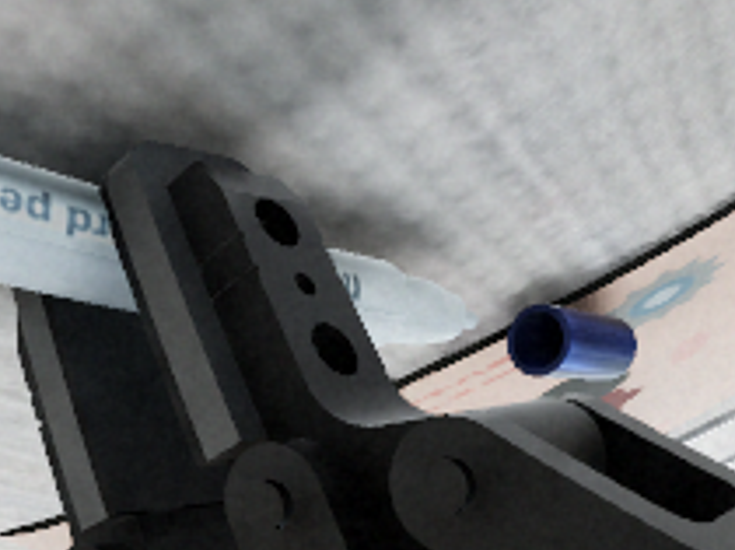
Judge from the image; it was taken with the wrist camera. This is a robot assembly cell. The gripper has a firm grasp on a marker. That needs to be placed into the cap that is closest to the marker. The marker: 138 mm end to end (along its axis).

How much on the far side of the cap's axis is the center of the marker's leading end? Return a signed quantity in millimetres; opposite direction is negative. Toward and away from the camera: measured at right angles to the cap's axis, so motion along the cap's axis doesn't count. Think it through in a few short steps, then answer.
Leading end at (470, 320), cap at (537, 340)
Gap along the axis ≈ 32.2 mm
Pushed straight in, it lands at (564, 333)
Its miss has a component of 24.8 px to the near side
Scale that way ≈ 4.4 px/mm
Offset = 24.8 / 4.4 = 5.6 mm
=> -5.6

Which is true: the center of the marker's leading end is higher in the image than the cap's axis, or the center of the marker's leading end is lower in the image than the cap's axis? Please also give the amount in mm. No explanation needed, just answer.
2.0 mm higher

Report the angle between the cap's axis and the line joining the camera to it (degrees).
31

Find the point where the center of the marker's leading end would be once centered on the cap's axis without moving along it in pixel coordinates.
(442, 327)
